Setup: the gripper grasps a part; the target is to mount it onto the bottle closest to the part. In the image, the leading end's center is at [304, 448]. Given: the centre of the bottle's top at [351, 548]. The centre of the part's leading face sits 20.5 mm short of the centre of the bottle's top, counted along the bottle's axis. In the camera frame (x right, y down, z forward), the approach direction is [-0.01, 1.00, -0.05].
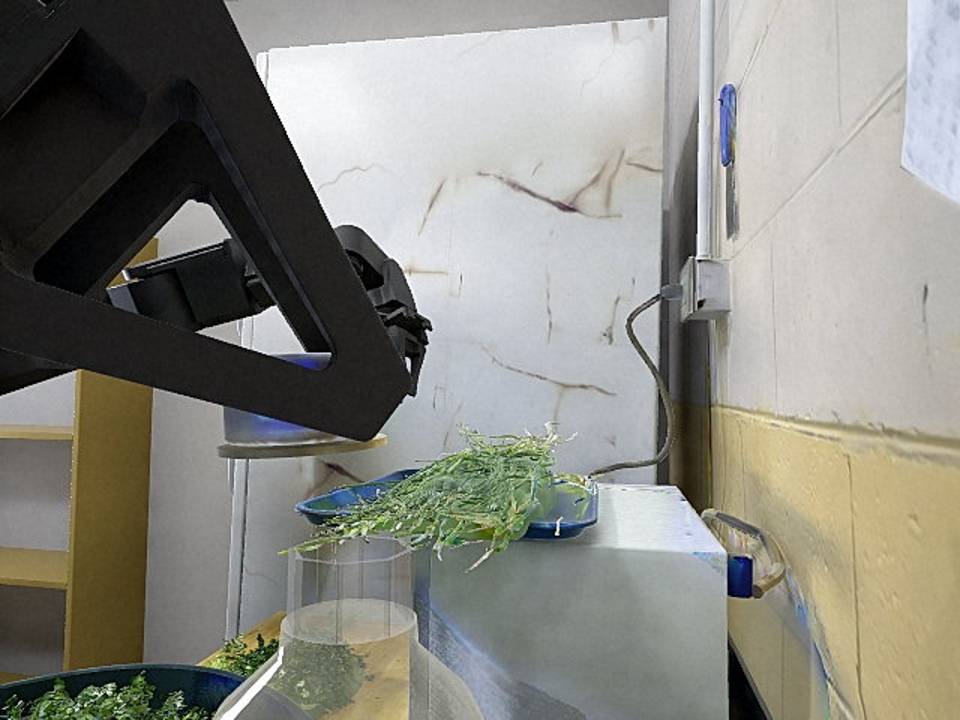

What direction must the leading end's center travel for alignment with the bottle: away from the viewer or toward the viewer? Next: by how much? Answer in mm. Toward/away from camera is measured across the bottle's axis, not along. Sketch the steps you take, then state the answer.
Leading end at [304, 448], bottle at [351, 548]
Gap along the axis ≈ 20.5 mm
Pushed straight on, it lands at [302, 552]
Its miss has a component of 1.9 px toward the viewer
Scale that way ≈ 1.17 px/mm
Offset = 1.9 / 1.17 = 1.6 mm
Answer: 1.6 mm away
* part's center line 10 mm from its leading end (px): [302, 398]
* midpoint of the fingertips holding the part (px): [373, 409]
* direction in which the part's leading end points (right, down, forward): [0.05, 1.00, -0.03]
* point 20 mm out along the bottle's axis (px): [353, 449]
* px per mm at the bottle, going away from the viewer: 1.2
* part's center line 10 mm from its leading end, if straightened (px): [305, 398]
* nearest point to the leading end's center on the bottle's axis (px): [353, 447]
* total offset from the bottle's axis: 9.9 mm
